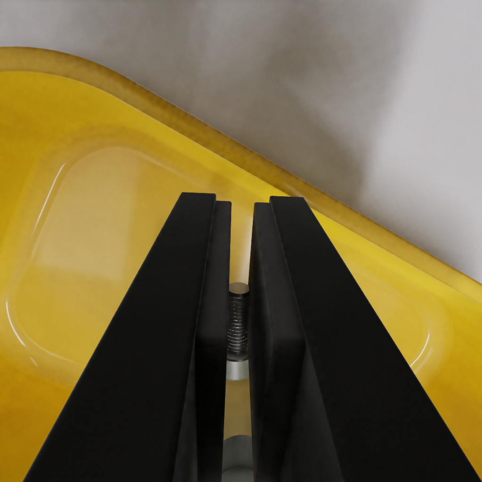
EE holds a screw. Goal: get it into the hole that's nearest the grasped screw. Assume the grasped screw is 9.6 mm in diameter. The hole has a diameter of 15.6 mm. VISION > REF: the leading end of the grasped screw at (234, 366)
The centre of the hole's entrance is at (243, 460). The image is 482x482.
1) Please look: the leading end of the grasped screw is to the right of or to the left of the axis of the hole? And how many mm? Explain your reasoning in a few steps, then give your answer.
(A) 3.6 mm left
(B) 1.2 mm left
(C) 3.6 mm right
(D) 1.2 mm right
Leading end at (234, 366), hole at (243, 460)
Gap along the axis ≈ 29.9 mm
Pushed straight in, it lands at (229, 462)
Its miss has a component of 13.9 px to the left
Scale that way ≈ 3.85 px/mm
Offset = 13.9 / 3.85 = 3.6 mm
Answer: A
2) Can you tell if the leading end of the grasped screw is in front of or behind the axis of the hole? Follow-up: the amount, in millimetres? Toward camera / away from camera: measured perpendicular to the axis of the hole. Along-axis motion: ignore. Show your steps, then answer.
Leading end at (234, 366), hole at (243, 460)
Gap along the axis ≈ 29.9 mm
Pushed straight in, it lands at (229, 462)
Its miss has a component of 3.2 px toward the viewer
Scale that way ≈ 3.66 px/mm
Offset = 3.2 / 3.66 = 0.9 mm
Answer: 0.9 mm in front
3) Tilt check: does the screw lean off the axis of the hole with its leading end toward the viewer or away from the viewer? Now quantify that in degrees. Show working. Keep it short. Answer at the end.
Leading end at (234, 366)
20 mm back along its center line: (238, 291)
If it were straight, that would be at (238, 287)
The difference has a component of 3.6 px toward the viewer
At about 2.11 px/mm, that's 3.6 / 2.11 = 1.7 mm
Its rear end leans asin(1.7 / 20) = 5° that way, so its leading end points away from the viewer
Answer: 5° away
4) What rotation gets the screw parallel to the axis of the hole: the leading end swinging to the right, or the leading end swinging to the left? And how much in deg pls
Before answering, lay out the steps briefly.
Leading end at (234, 366)
20 mm back along its center line: (238, 291)
If it were straight, that would be at (238, 287)
The difference has a component of 0.0 px to the right
At about 4.76 px/mm, that's 0.0 / 4.76 = 0.0 mm
Its rear end leans asin(0.0 / 20) = 0° that way
Answer: 0°
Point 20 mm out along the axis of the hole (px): (247, 399)
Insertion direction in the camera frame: [-0.05, 0.95, 0.30]
